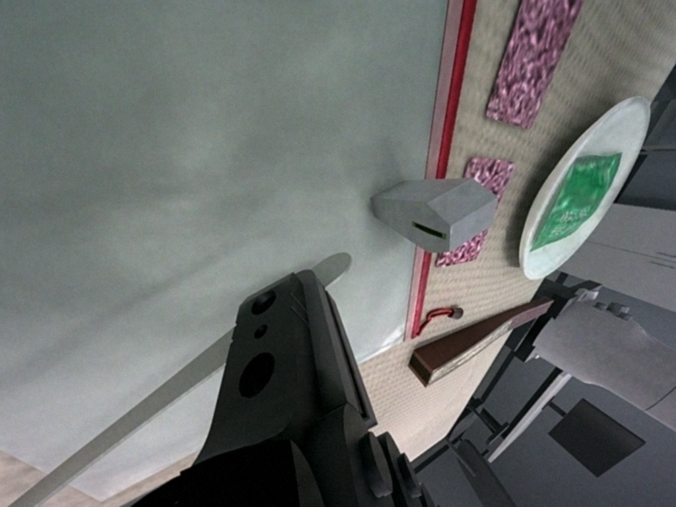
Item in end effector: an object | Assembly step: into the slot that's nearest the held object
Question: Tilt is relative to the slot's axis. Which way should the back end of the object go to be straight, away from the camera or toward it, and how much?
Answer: Toward the camera, 3 degrees.
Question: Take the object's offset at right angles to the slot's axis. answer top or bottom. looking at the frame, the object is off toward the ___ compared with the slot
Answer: top
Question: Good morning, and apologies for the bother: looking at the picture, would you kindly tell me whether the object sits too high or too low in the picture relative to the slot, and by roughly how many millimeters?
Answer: Too high, by 6.5 mm
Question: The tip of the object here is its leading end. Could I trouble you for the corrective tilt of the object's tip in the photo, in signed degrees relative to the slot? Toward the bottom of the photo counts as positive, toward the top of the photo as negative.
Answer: +8°
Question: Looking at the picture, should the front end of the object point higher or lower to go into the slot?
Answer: lower
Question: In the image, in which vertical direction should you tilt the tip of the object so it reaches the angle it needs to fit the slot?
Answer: Down
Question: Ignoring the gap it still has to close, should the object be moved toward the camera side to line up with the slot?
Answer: No
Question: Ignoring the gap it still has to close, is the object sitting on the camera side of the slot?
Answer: Yes
